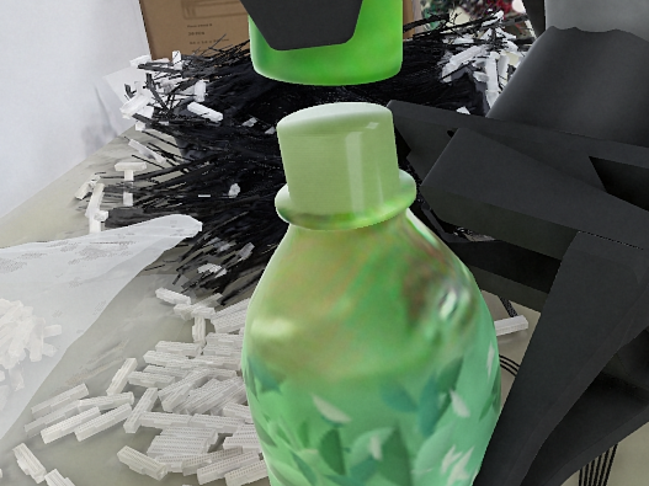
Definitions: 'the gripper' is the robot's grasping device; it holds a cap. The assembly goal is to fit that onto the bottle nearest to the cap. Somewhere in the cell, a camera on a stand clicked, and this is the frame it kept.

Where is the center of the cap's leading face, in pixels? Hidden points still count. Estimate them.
(327, 65)

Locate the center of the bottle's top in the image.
(334, 119)

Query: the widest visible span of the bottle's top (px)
116

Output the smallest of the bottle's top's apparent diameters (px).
35

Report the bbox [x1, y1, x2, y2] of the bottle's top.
[276, 101, 392, 139]

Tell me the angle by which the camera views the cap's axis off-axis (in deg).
76

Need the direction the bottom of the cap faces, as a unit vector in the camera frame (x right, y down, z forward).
[-0.03, 0.91, 0.41]

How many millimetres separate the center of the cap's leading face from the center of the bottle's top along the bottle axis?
11.2 mm

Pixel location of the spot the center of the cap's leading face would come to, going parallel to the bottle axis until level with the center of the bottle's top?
(335, 118)

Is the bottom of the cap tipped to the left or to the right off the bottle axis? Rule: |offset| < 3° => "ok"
left
